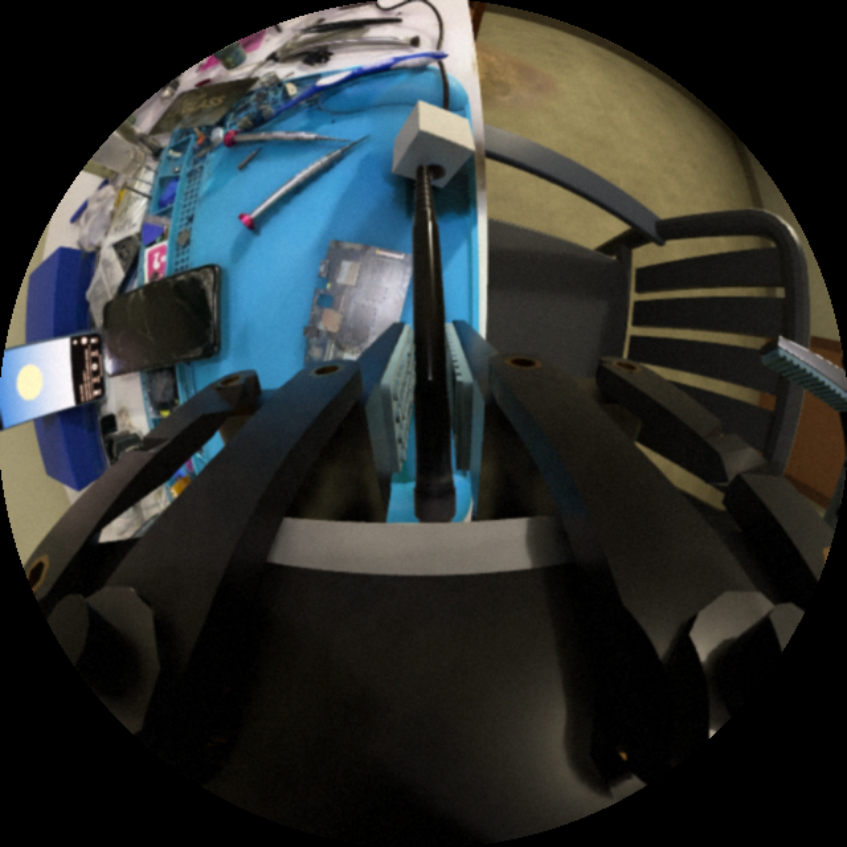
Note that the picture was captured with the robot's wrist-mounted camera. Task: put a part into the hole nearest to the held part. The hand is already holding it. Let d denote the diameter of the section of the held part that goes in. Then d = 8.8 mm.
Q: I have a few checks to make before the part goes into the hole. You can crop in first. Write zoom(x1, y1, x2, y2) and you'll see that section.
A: zoom(350, 110, 490, 250)
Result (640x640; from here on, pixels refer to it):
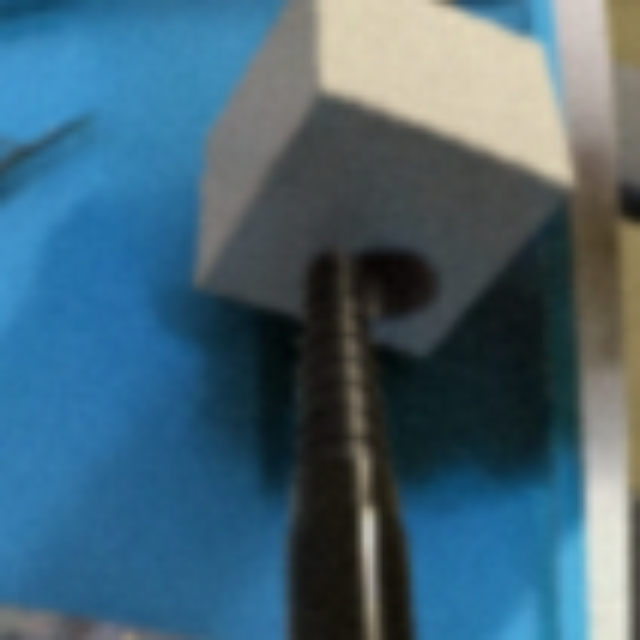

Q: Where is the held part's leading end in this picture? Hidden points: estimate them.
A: x=332, y=265

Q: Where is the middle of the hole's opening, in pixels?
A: x=386, y=284

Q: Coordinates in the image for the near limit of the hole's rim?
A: x=385, y=250

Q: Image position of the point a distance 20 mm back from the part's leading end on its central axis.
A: x=338, y=381

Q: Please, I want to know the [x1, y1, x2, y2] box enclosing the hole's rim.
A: [337, 250, 435, 316]

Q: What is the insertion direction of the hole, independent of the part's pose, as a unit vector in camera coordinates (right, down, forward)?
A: [-0.02, -1.00, 0.01]

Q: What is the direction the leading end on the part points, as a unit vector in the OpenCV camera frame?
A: [-0.03, -1.00, -0.03]

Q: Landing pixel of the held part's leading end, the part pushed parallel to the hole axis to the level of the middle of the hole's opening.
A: x=332, y=247

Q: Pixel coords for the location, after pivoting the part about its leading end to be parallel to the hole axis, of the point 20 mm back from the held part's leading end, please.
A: x=335, y=376

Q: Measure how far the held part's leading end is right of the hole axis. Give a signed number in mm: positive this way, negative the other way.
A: -6.0

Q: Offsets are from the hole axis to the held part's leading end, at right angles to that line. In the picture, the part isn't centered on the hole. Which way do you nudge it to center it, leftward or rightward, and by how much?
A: Rightward, 6.0 mm

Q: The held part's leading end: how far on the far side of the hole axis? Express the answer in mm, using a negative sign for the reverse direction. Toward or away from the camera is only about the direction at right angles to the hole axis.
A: -6.5

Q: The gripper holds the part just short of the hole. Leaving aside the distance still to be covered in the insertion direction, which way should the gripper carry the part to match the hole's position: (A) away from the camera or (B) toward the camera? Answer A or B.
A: A

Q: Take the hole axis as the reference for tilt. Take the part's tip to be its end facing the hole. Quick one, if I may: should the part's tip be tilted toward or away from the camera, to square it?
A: Away

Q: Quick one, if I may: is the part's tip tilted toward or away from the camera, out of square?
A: Toward
